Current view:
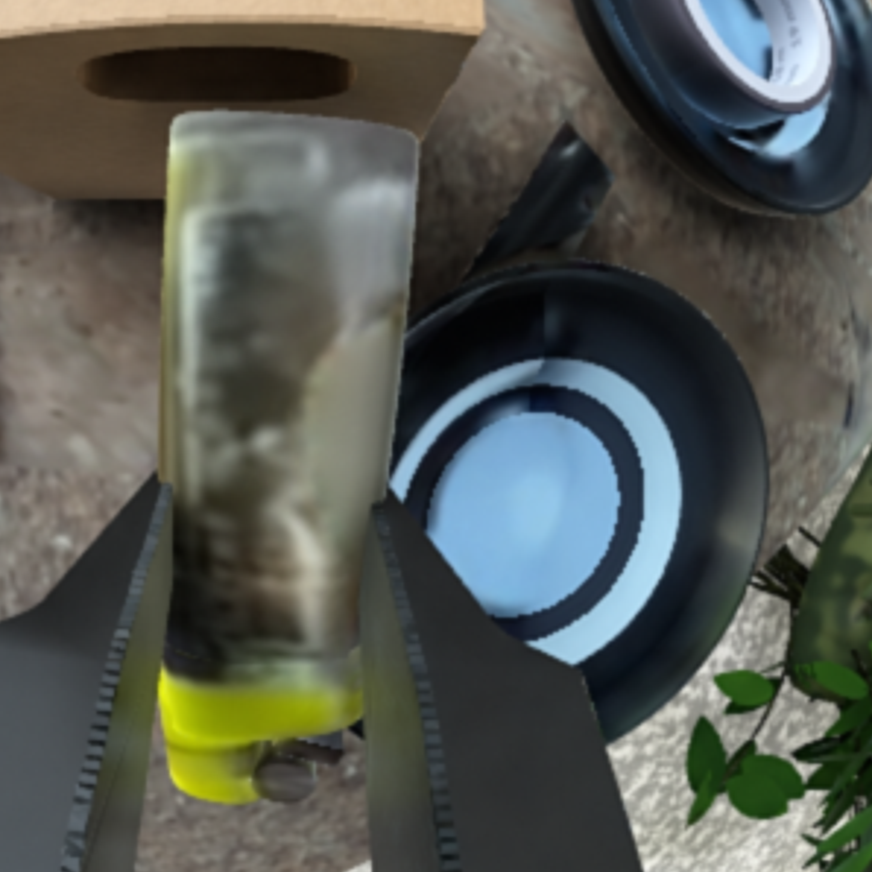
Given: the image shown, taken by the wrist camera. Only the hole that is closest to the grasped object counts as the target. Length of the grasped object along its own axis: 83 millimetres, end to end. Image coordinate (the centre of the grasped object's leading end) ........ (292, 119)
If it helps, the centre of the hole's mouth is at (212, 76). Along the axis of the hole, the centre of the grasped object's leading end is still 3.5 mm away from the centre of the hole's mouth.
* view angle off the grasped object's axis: 80°
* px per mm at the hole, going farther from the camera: 3.7
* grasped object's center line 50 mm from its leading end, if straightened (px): (268, 612)
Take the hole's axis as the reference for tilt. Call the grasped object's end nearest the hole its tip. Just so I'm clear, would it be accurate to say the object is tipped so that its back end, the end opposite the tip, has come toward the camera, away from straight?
No
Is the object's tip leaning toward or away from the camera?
It's leaning toward the camera.
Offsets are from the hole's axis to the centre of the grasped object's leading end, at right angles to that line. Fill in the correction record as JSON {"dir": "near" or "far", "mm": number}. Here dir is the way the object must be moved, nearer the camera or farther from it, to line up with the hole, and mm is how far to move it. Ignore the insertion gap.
{"dir": "near", "mm": 2}
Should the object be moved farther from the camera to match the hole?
No
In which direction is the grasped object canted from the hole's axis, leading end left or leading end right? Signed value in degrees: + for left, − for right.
0
